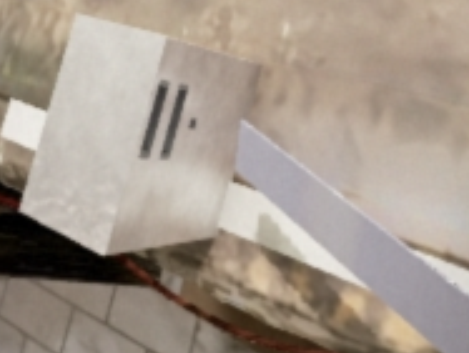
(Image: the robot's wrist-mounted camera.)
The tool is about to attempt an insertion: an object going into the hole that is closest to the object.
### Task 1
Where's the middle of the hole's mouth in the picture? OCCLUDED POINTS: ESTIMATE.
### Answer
[174, 121]
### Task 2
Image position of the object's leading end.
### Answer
[238, 145]
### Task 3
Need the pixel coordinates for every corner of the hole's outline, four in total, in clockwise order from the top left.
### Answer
[179, 89], [187, 90], [169, 153], [161, 153]
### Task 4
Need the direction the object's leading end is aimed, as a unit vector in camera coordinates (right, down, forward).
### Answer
[-0.61, -0.34, 0.72]
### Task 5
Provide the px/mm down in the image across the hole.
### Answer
2.8
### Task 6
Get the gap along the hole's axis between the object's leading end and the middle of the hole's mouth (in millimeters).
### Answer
29 mm
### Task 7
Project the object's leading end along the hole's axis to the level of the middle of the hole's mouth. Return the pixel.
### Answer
[173, 122]
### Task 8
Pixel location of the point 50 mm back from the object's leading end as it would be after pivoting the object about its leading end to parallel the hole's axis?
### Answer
[375, 192]
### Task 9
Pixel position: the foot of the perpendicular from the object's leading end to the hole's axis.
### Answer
[239, 143]
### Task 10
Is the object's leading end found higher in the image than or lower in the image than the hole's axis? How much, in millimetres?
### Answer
0 mm
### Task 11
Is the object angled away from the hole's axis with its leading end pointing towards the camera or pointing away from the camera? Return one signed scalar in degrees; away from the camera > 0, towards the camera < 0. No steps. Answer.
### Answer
13
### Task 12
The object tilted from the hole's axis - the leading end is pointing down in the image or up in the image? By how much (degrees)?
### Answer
up, 15°
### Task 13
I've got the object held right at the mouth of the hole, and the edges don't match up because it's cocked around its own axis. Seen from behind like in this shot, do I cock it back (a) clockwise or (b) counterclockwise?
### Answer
a
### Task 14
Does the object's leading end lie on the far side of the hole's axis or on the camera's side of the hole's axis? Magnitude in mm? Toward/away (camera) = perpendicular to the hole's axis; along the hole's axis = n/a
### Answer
0 mm
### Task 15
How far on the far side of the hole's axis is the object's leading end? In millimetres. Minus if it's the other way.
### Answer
0
